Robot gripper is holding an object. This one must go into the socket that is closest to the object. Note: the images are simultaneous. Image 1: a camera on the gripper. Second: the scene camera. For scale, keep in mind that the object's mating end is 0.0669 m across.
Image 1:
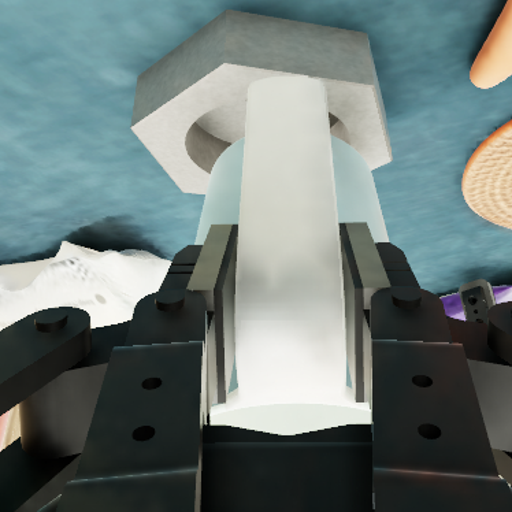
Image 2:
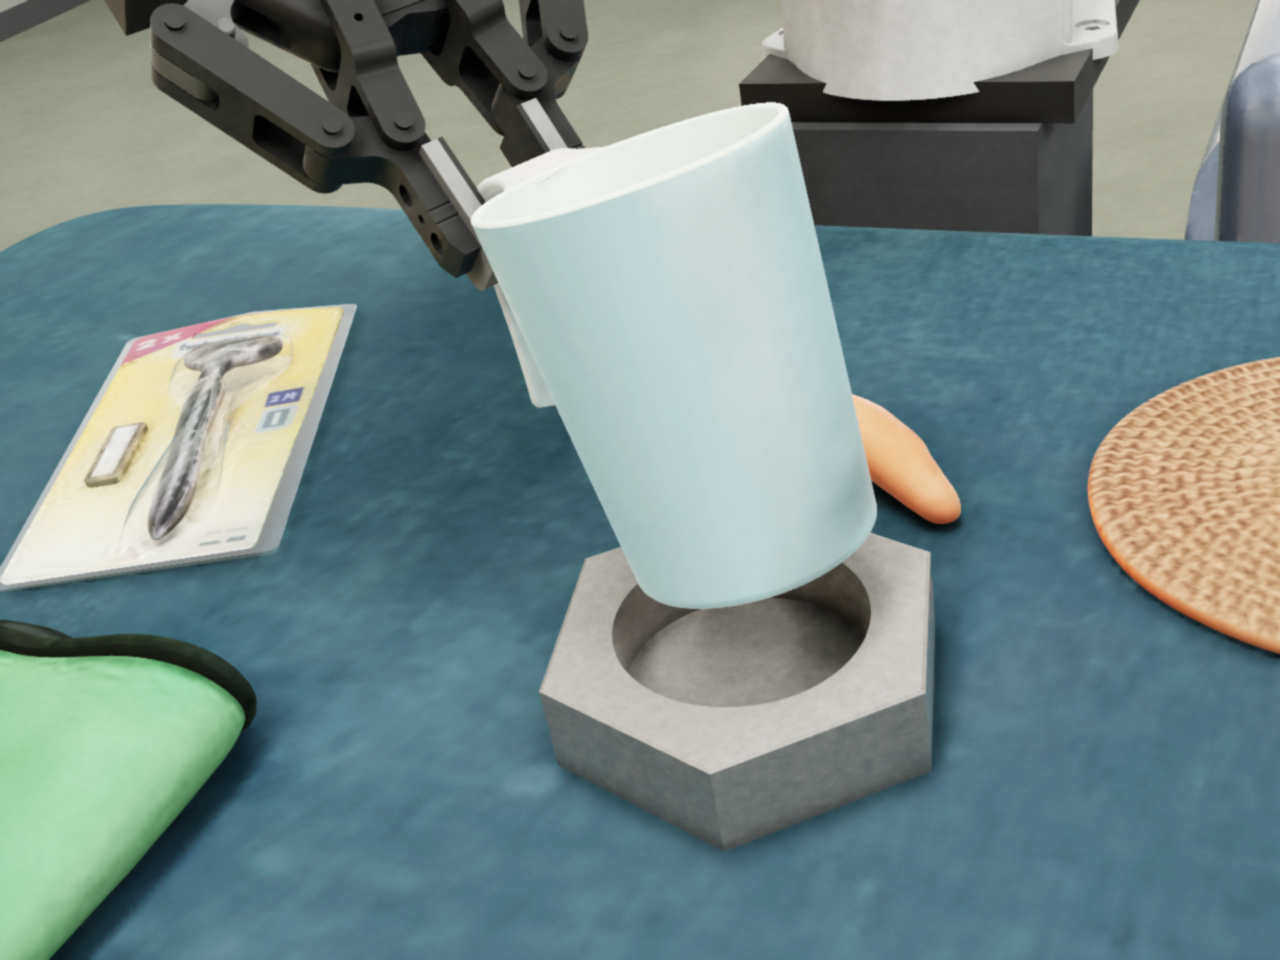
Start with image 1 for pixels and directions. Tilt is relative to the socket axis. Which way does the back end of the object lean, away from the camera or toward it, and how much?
Toward the camera, 14.9 degrees.
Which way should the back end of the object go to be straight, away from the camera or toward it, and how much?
Away from the camera, 14.9 degrees.
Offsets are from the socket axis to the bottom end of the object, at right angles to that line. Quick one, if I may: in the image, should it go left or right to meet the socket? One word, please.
left
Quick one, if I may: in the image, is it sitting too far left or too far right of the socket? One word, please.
right
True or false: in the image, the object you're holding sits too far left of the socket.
False
